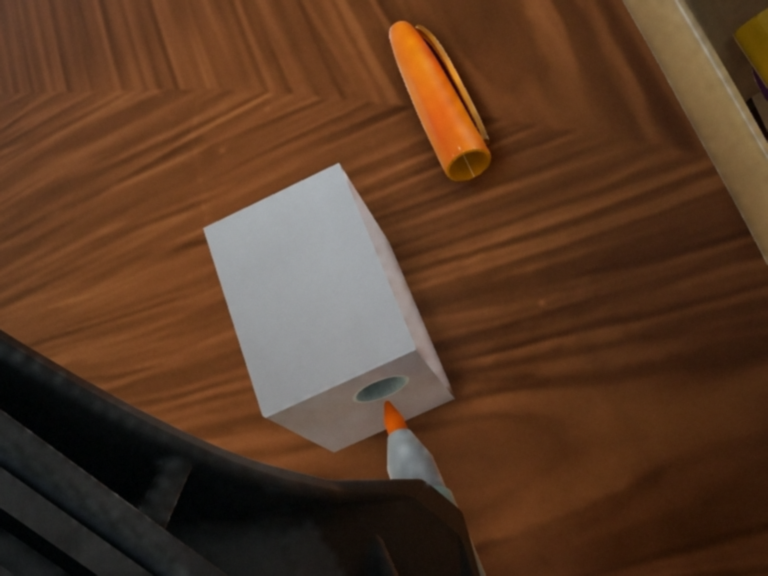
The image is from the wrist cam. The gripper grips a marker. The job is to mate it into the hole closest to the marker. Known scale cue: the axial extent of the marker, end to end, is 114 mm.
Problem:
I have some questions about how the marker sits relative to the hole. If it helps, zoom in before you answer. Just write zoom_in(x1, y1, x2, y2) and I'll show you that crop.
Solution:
zoom_in(310, 350, 500, 540)
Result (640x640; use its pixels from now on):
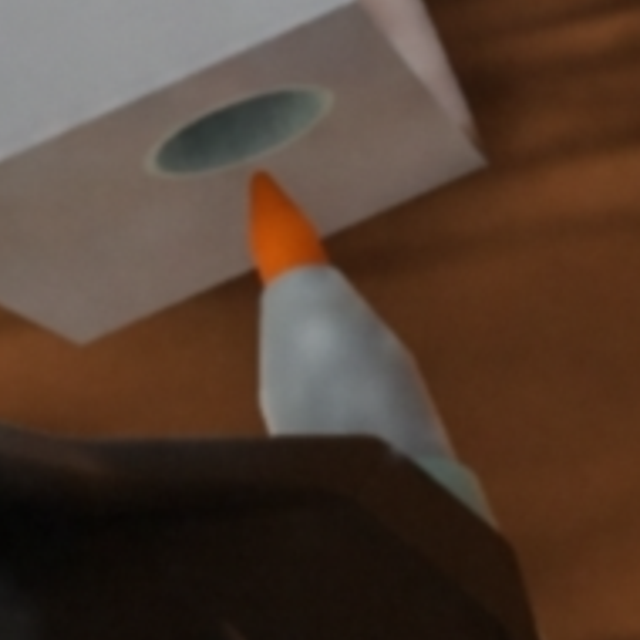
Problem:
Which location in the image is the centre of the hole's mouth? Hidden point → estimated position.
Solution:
(239, 132)
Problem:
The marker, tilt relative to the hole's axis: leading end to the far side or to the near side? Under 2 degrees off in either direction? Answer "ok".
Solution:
Far side
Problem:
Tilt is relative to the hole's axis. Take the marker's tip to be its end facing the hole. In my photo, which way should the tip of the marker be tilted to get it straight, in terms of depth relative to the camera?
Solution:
Toward the camera
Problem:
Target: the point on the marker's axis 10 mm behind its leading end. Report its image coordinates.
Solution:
(303, 297)
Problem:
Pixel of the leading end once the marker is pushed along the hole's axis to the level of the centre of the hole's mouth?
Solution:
(244, 137)
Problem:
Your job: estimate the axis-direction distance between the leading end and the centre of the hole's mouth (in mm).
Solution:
2.4
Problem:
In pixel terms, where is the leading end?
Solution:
(257, 170)
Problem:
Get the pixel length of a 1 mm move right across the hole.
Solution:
15.2
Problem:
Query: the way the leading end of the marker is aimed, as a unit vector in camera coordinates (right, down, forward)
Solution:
[-0.30, -0.72, 0.62]
